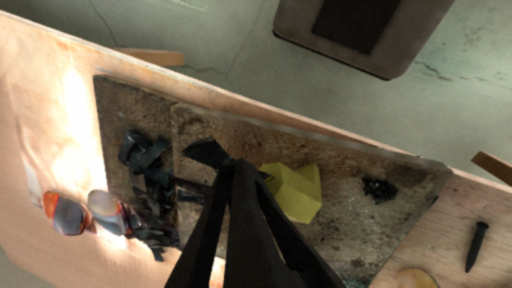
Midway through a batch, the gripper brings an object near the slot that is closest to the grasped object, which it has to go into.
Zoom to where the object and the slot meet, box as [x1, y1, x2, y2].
[150, 120, 280, 250]
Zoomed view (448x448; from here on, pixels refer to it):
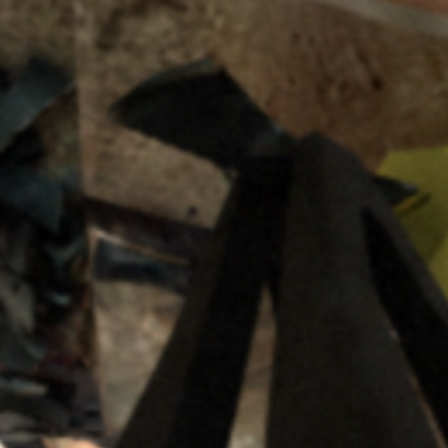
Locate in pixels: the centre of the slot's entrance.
(397, 217)
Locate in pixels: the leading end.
(384, 210)
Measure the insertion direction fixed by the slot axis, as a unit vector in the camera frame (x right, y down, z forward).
[0.73, 0.47, 0.50]
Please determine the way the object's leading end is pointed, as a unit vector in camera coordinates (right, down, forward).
[0.56, 0.43, 0.71]
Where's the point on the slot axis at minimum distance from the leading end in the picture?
(385, 211)
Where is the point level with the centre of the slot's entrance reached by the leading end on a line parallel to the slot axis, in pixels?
(396, 216)
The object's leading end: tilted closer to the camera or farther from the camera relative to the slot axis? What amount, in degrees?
farther, 16 deg
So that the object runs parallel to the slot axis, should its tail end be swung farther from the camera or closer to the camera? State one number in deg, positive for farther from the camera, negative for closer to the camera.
16
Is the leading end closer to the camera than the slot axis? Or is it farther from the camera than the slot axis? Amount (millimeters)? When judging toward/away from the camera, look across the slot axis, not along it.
farther, 0.4 mm
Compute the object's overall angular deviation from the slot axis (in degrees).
16 deg
